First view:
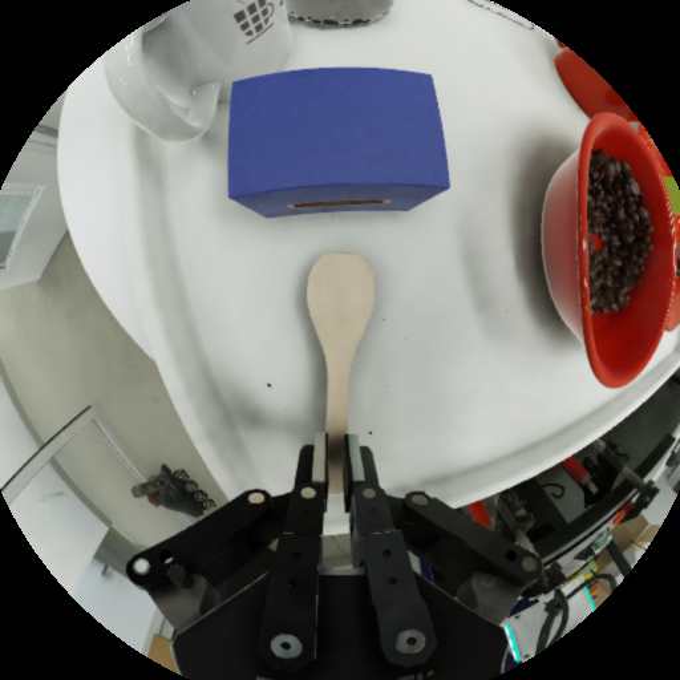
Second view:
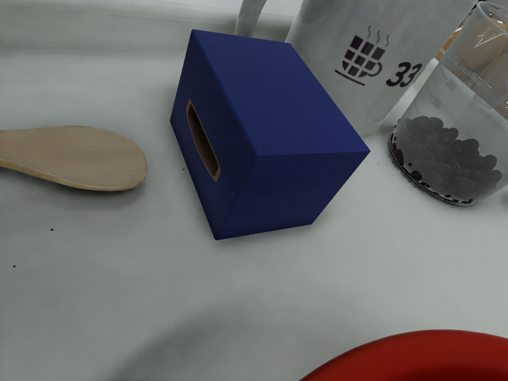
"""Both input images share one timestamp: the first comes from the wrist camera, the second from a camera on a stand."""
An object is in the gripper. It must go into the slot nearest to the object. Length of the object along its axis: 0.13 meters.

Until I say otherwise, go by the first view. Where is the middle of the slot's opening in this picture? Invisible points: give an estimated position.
x=339, y=203

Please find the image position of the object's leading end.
x=342, y=252

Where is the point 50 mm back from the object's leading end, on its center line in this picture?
x=338, y=363

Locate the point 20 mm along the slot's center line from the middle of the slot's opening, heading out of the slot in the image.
x=342, y=252

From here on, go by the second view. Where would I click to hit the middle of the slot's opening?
x=200, y=140

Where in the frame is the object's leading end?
x=146, y=164

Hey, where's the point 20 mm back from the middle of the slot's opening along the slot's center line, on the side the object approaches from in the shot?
x=149, y=141

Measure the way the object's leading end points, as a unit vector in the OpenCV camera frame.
[0.84, 0.07, 0.54]

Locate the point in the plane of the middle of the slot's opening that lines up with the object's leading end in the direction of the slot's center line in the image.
x=194, y=162

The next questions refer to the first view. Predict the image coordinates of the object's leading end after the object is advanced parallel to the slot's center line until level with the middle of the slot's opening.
x=339, y=208

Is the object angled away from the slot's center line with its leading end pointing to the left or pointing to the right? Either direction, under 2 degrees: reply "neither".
right

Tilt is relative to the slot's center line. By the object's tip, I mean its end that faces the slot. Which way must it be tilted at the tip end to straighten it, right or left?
left

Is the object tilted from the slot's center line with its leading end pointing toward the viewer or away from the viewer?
away

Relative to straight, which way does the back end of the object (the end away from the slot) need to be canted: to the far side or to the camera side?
Far side

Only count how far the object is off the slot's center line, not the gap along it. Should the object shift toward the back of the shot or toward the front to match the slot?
Toward the front

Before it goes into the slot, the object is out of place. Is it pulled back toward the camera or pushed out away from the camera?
Pushed out
